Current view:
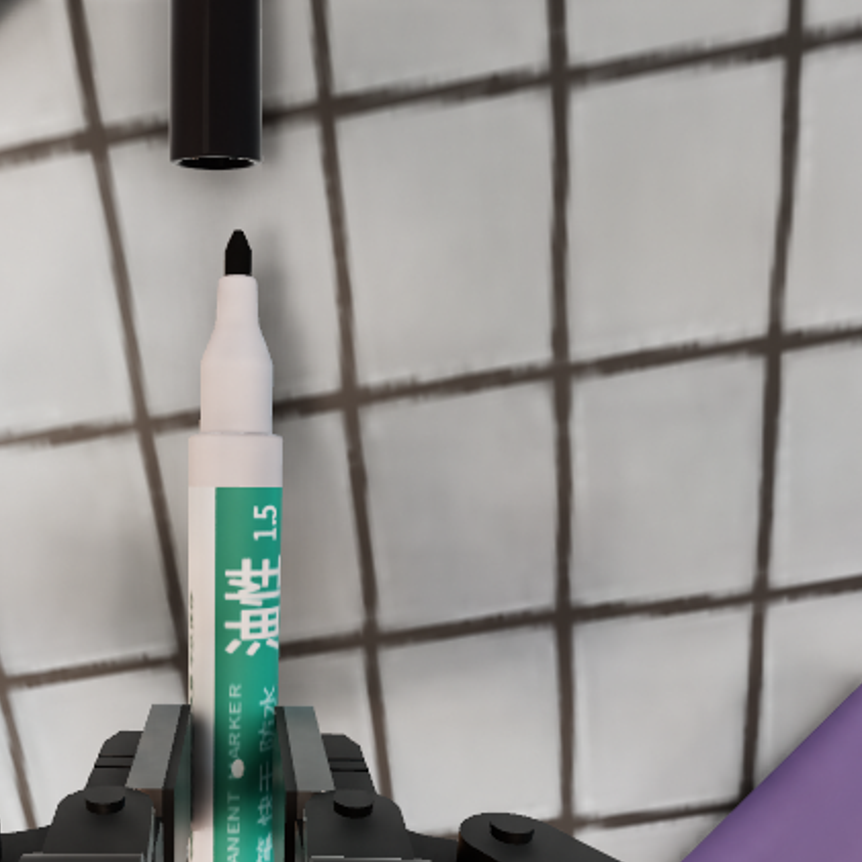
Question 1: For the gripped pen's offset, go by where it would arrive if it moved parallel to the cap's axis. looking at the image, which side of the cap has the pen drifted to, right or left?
right

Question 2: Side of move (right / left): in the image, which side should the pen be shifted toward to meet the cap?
Left

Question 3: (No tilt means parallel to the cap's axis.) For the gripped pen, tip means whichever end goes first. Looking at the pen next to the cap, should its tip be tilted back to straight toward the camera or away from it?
Its tip should be tilted back toward the camera.

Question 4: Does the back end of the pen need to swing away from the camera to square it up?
Yes

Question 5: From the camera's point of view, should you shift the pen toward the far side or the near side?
The far side

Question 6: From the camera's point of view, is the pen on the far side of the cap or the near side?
The near side

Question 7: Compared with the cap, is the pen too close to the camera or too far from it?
Too close
